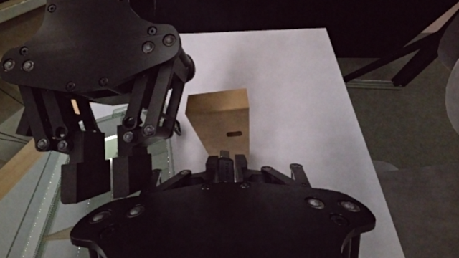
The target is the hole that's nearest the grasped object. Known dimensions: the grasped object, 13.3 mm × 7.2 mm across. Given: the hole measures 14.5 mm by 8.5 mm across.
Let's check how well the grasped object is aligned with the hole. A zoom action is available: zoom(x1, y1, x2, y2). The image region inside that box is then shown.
zoom(170, 100, 270, 200)
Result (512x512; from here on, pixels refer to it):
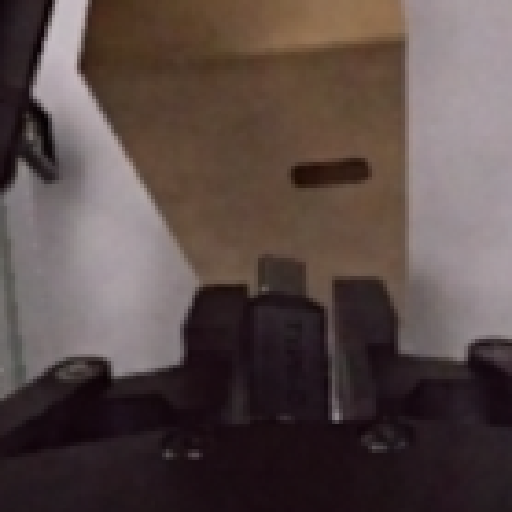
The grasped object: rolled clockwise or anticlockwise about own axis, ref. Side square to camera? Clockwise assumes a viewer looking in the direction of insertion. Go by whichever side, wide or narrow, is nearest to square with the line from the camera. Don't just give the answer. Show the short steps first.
Across its leading end, its midline runs from [258, 256] to [305, 264]
Square to the camera, that would run from [256, 261] to [307, 259]
So it's rolled about 24° clockwise
=> clockwise
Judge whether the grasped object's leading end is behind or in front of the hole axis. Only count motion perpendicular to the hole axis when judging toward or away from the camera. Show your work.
Leading end at [282, 260], hole at [330, 173]
Gap along the axis ≈ 18.3 mm
Pushed straight in, it lands at [279, 165]
Its miss has a component of 10.6 px toward the viewer
Scale that way ≈ 3.01 px/mm
Offset = 10.6 / 3.01 = 3.5 mm
=> in front
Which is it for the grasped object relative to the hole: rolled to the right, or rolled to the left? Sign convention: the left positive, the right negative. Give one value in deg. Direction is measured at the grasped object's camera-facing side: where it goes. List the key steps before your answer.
Across its leading end, its midline runs from [258, 256] to [305, 264]
Matched to the hole, that would run from [257, 262] to [307, 258]
So it's rolled about 32° to the right
=> -32
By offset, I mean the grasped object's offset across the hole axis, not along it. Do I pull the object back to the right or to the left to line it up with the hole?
right
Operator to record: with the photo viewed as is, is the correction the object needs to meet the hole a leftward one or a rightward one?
Rightward
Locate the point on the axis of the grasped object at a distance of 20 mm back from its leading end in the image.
[285, 383]
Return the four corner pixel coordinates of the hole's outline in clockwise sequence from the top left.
[287, 165], [369, 157], [371, 182], [293, 189]
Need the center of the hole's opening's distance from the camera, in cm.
13.6 cm
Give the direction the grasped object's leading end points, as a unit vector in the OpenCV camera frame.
[-0.04, -0.83, 0.56]
